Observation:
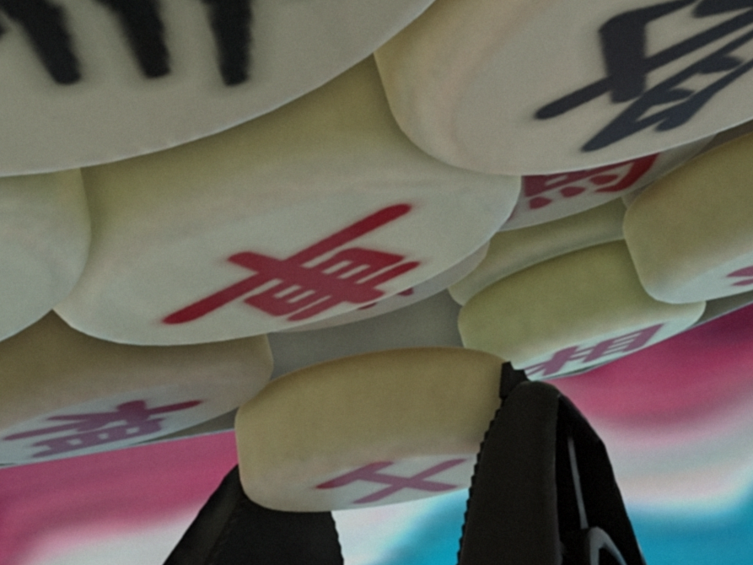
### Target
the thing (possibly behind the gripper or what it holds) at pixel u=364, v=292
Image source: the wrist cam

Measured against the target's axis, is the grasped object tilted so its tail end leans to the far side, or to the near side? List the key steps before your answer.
Leading end at (374, 387)
10 mm back along its center line: (392, 494)
If it were straight, that would be at (404, 493)
The difference has a component of 0.7 px to the near side
At about 0.65 px/mm, that's 0.7 / 0.65 = 1.1 mm
Its tail end leans asin(1.1 / 10) = 6° that way, so its leading end points to the far side
So: near side

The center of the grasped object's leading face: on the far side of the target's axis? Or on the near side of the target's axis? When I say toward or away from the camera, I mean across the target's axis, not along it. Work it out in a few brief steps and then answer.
Leading end at (374, 387), target at (364, 292)
Gap along the axis ≈ 9.8 mm
Pushed straight on, it lands at (347, 289)
Its miss has a component of 7.3 px to the near side
Scale that way ≈ 2.56 px/mm
Offset = 7.3 / 2.56 = 2.9 mm
So: near side

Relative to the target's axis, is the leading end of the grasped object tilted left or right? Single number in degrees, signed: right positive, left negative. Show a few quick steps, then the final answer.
Leading end at (374, 387)
10 mm back along its center line: (392, 494)
If it were straight, that would be at (404, 493)
The difference has a component of 11.9 px left
At about 11.09 px/mm, that's 11.9 / 11.09 = 1.1 mm
Its tail end leans asin(1.1 / 10) = 6° that way, so its leading end points right
So: 6

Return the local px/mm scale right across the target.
10.2

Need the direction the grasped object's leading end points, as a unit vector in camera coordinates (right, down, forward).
[-0.14, -0.92, 0.36]
